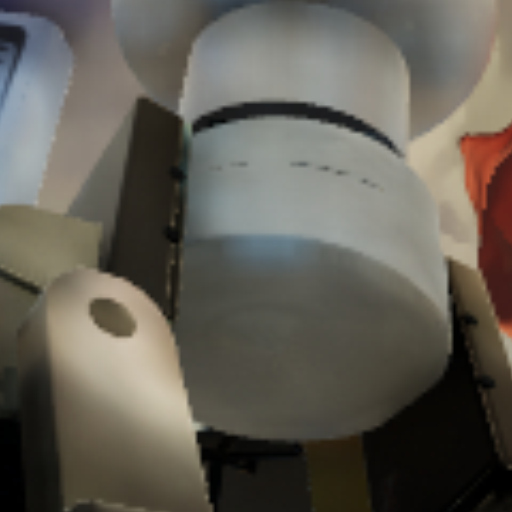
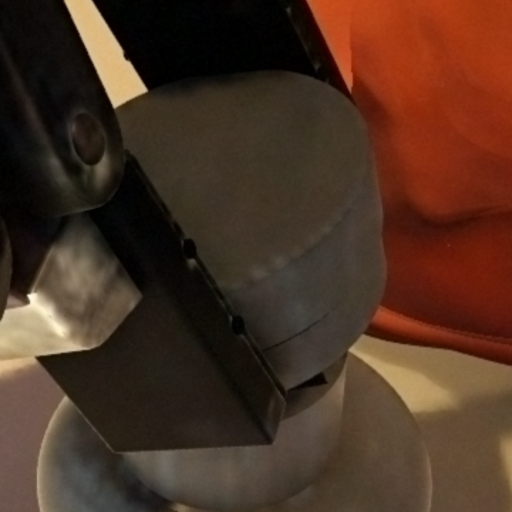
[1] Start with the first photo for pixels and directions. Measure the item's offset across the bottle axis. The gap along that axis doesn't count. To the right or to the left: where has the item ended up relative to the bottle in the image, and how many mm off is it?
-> To the right, 0.7 mm

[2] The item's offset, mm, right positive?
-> 0.7 mm

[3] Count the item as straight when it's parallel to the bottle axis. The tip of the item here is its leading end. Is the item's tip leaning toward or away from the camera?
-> It's leaning away from the camera.

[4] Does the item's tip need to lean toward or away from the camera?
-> It needs to lean toward the camera.

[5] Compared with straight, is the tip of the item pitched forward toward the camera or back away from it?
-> The tip is pitched back away from the camera.
